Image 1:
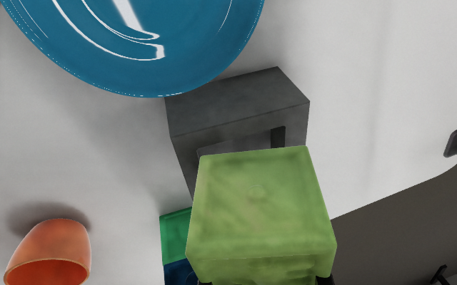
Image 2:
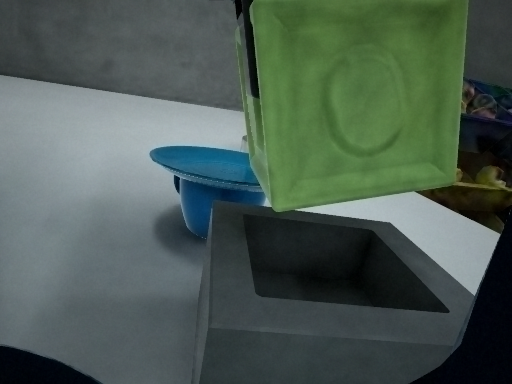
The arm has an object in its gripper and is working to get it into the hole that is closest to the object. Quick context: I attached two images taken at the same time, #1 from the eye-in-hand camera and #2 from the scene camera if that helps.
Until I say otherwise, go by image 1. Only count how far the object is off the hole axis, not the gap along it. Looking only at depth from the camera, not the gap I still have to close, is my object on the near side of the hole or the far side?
It's on the near side.

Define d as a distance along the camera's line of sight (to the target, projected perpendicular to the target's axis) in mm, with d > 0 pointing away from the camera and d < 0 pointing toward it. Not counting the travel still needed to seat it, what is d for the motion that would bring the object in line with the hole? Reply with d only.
11.9

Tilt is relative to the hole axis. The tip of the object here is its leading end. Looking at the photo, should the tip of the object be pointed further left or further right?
It should be pointed further left.

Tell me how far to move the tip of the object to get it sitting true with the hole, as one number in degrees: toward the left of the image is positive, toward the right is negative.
15°

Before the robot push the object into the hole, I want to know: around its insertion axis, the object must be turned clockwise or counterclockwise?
Clockwise

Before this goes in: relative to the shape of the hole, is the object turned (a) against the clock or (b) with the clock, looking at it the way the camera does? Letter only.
a
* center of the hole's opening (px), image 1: (245, 167)
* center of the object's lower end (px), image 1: (256, 183)
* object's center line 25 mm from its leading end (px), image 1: (259, 222)
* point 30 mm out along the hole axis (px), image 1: (260, 203)
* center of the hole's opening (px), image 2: (328, 254)
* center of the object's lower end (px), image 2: (335, 176)
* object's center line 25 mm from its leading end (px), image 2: (332, 103)
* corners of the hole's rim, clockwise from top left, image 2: (241, 213), (371, 229), (454, 314), (255, 296)
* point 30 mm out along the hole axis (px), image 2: (351, 170)
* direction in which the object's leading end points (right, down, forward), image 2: [0.10, 0.95, 0.31]
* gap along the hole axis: 24.5 mm
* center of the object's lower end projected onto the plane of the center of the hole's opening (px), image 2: (319, 238)
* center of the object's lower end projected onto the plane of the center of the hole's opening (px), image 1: (243, 155)
